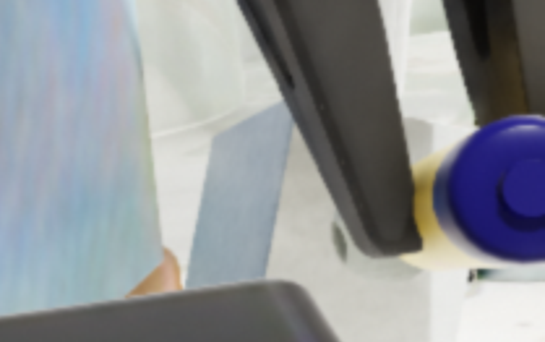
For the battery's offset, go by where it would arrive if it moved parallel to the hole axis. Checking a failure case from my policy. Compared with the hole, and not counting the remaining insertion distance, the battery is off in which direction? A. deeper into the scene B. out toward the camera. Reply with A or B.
B
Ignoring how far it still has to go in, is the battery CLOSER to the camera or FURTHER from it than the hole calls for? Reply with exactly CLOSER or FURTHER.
CLOSER
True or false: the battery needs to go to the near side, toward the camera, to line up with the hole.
False
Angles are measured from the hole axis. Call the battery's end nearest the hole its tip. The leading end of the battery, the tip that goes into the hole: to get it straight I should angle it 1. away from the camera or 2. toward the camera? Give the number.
2
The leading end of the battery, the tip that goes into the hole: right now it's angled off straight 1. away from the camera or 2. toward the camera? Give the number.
1
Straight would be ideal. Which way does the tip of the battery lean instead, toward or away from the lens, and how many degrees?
Away from the lens, 15.3°
